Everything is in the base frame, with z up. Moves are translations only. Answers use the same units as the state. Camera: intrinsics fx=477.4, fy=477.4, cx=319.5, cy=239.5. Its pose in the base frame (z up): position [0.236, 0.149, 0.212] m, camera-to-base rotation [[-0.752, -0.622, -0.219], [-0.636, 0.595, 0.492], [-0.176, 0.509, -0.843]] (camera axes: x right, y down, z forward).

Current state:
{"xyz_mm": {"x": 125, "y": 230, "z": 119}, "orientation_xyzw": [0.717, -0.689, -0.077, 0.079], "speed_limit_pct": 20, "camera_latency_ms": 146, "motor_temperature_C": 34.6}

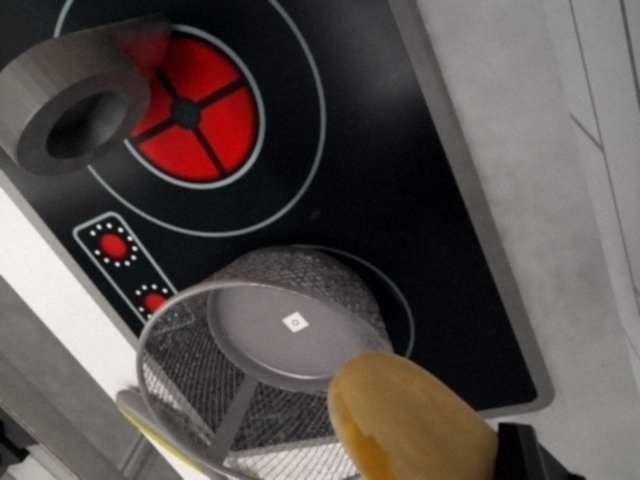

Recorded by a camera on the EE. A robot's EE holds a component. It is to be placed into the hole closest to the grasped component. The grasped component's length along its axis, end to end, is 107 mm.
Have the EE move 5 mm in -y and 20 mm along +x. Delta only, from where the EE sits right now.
{"x": 20, "y": -5, "z": 0}
